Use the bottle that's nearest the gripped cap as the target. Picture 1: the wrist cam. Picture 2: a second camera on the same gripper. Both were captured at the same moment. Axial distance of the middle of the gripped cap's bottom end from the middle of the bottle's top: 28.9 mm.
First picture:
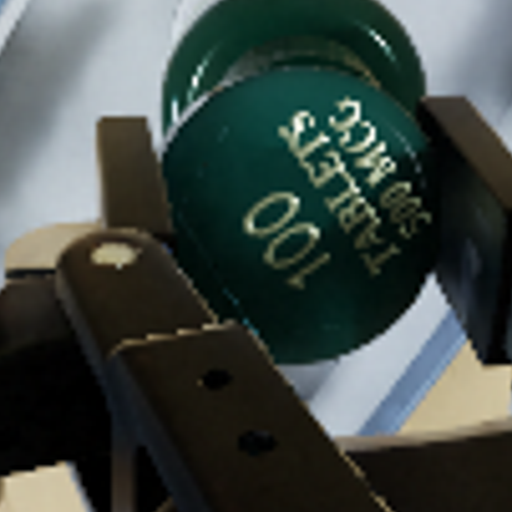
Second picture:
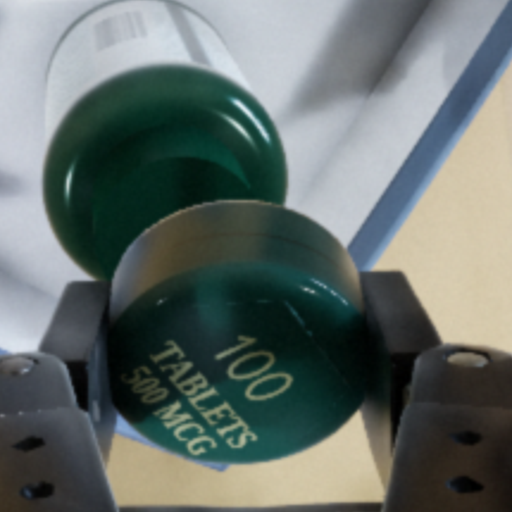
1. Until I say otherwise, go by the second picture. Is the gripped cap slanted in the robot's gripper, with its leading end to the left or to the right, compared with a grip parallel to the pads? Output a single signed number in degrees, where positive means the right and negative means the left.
0

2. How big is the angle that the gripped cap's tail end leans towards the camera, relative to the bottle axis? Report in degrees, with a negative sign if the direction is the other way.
-11

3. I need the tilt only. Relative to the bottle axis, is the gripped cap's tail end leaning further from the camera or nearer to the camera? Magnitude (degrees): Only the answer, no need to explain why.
further, 11 degrees

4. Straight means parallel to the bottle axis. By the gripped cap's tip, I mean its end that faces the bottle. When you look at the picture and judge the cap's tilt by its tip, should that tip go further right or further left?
The tip should go further left.

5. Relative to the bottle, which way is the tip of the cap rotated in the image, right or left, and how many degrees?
Right, 9 degrees

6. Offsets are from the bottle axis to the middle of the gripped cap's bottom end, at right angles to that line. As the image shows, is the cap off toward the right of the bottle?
Yes
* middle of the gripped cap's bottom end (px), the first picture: (279, 207)
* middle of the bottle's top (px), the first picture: (305, 147)
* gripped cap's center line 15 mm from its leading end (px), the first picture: (298, 216)
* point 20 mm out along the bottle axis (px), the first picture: (315, 182)
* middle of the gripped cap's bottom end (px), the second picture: (234, 300)
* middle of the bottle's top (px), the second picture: (179, 237)
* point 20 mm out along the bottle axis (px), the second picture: (191, 284)
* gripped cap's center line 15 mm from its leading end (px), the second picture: (238, 365)
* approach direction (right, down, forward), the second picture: [-0.10, -0.42, 0.90]
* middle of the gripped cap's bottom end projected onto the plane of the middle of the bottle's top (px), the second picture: (211, 230)
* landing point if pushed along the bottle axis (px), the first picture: (270, 153)
